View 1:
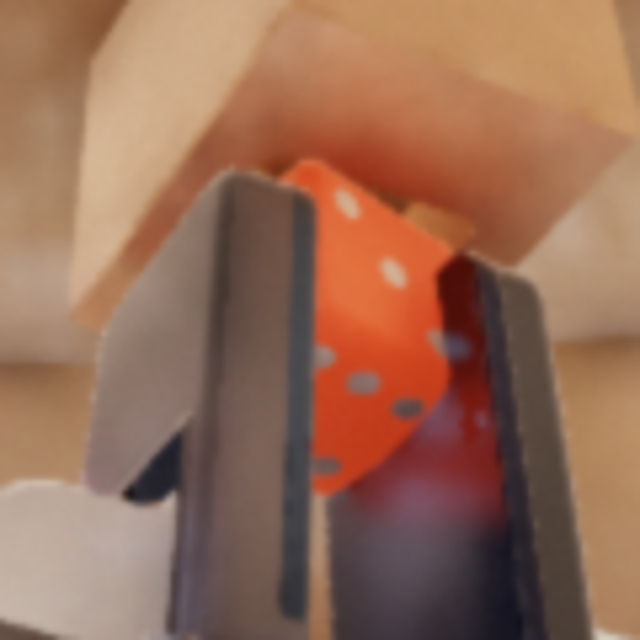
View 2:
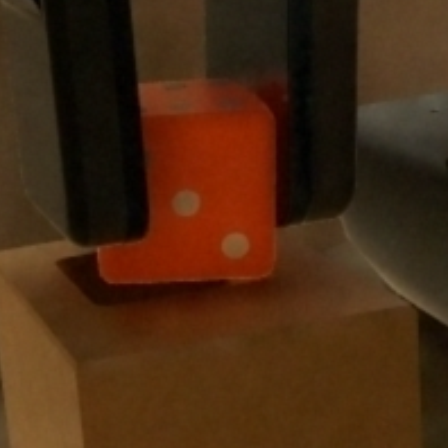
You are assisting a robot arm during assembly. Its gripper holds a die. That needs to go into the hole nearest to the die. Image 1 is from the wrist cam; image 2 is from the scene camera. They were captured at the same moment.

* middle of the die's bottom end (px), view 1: [315, 254]
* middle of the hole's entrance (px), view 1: [319, 259]
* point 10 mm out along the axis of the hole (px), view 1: [323, 366]
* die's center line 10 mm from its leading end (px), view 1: [319, 355]
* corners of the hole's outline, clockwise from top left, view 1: [268, 151], [481, 224], [364, 353], [163, 292]
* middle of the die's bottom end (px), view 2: [180, 256]
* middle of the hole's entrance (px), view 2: [163, 267]
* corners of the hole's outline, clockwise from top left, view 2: [50, 260], [220, 231], [290, 274], [97, 308]
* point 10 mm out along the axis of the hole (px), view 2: [154, 164]
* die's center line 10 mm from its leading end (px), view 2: [178, 153]
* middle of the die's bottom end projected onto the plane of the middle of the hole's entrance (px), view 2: [181, 268]
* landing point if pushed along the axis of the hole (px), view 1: [314, 242]

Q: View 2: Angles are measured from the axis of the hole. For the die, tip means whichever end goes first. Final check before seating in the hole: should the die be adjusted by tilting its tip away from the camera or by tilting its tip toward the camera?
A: It should be adjusted by tilting its tip 4° toward the camera.

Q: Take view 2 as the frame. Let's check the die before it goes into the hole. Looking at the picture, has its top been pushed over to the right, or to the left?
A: Right

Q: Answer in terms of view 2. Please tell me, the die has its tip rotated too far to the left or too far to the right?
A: Too far to the left.

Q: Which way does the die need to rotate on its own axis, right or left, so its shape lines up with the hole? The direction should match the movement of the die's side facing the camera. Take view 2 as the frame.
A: right

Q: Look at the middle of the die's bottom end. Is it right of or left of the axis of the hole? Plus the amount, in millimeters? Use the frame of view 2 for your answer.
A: 2 mm right

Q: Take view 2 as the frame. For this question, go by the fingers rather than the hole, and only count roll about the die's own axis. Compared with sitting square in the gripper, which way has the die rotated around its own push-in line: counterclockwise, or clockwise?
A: It has rotated clockwise, by 13 degrees.

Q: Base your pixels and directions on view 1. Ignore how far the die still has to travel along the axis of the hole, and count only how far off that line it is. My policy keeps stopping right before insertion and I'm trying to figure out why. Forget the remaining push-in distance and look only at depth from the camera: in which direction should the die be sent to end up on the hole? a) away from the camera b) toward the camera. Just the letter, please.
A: a
